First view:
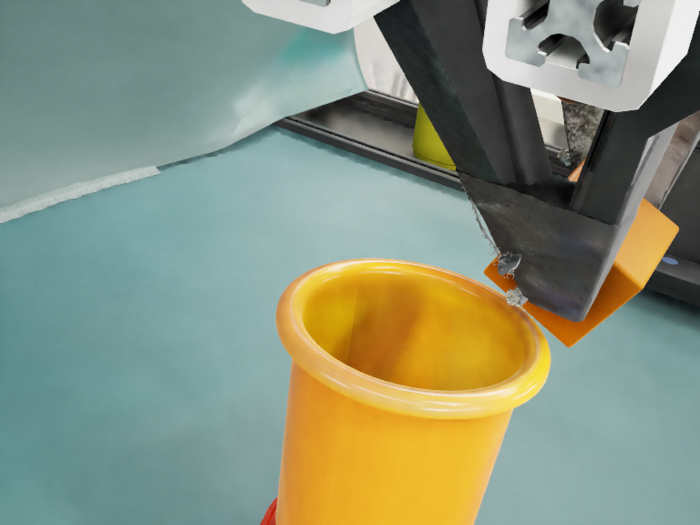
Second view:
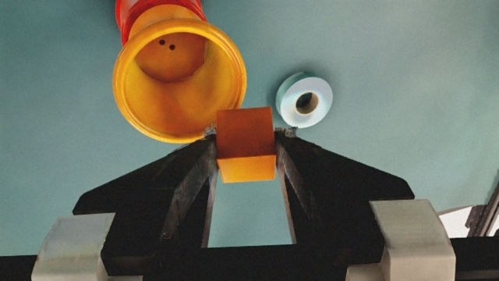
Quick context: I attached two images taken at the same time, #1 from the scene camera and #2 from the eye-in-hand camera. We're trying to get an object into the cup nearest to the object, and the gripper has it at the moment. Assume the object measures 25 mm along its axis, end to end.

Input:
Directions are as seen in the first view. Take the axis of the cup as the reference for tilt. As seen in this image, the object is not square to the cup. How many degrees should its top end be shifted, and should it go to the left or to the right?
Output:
20 degrees, to the left

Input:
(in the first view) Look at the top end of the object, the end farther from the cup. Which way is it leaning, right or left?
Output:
Right

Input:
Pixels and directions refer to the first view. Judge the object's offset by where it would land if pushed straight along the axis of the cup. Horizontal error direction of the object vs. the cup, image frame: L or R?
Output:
R

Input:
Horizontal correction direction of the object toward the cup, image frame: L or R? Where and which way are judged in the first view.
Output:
L

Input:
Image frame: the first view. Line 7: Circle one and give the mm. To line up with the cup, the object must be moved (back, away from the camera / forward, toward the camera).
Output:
Forward, toward the camera, 18 mm

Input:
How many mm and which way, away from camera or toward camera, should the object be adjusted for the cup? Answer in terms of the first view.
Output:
18 mm toward the camera.

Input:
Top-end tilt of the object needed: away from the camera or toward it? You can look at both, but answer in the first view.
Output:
The top end needs tilting 22° away from the camera.

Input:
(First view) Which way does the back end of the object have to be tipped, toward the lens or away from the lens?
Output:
Away from the lens

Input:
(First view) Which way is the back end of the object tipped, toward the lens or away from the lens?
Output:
Toward the lens
